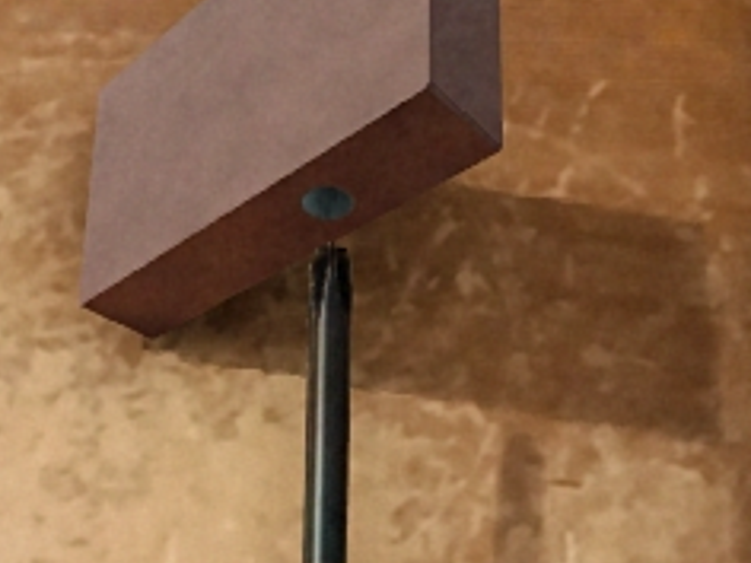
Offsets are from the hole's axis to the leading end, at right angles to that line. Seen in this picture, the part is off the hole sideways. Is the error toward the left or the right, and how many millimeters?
Toward the right, 0.7 mm
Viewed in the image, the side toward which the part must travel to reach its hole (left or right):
Left
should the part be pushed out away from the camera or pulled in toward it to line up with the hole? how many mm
pulled in toward the camera, 2.2 mm
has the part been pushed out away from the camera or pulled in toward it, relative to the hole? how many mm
pushed out away from the camera, 2.2 mm
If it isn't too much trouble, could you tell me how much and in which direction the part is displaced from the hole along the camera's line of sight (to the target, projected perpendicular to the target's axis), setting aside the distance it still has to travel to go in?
2.2 mm away from the camera
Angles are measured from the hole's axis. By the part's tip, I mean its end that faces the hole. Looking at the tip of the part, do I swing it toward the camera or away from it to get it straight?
Away
